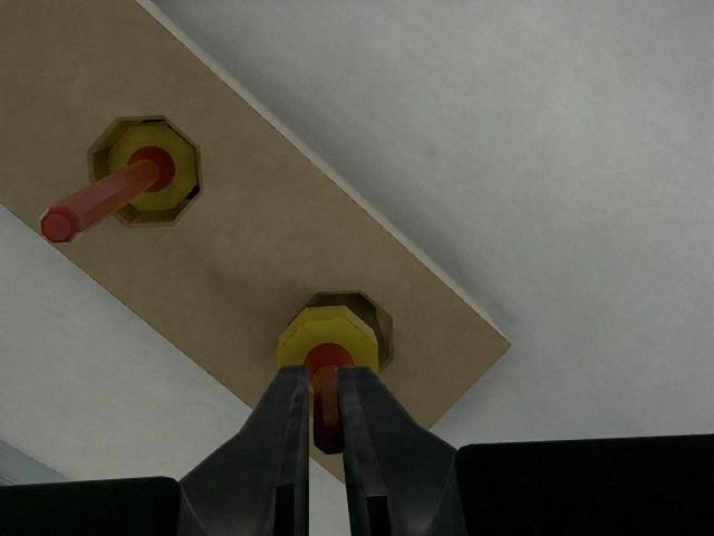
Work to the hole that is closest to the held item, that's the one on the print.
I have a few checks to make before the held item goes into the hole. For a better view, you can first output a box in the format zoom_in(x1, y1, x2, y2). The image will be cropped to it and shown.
zoom_in(230, 200, 460, 430)
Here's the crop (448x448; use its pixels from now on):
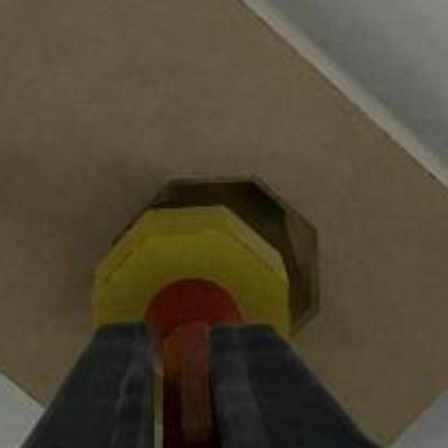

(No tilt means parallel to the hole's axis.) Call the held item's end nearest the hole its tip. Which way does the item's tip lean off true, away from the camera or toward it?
Away

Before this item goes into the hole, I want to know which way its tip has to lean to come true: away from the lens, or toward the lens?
Toward the lens

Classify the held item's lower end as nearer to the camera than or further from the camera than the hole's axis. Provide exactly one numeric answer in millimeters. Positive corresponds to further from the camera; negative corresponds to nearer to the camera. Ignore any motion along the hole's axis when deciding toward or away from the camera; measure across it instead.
-3.1
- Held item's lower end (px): [189, 261]
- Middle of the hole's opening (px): [217, 276]
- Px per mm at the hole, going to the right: 7.9
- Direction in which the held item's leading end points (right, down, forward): [-0.05, -0.16, 0.99]
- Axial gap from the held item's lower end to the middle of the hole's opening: 2.3 mm
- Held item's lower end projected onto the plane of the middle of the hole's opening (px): [188, 256]
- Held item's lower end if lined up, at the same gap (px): [218, 281]
